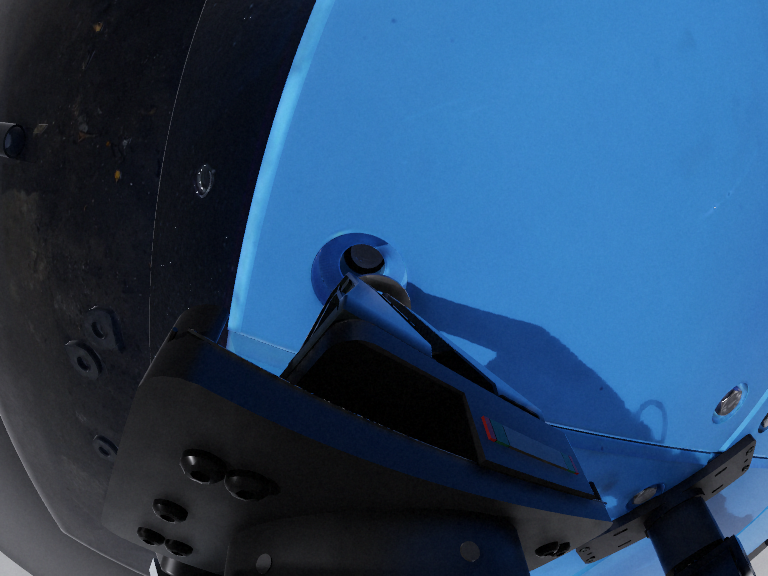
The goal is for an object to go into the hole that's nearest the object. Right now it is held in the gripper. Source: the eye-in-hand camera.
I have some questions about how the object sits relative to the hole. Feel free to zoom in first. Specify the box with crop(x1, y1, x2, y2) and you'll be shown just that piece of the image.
crop(290, 170, 500, 380)
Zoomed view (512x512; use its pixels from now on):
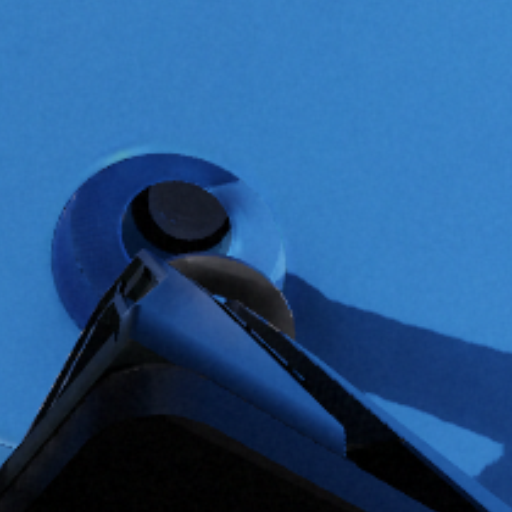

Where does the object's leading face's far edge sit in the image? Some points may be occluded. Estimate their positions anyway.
[187, 414]

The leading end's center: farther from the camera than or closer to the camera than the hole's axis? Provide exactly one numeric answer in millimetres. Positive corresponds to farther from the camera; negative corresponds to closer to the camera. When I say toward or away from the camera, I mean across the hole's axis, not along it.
6.8

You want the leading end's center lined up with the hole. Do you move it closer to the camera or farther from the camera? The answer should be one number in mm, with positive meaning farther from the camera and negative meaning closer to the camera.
-6.8

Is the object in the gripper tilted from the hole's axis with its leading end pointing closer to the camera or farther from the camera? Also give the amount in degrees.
Farther, 3°

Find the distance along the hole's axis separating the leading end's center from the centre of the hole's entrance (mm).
9.5 mm

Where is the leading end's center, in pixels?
[203, 337]

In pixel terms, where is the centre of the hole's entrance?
[167, 267]

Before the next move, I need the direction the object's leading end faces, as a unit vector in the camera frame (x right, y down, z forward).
[-0.01, -0.38, 0.92]

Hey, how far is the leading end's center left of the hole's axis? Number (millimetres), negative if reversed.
-8.2
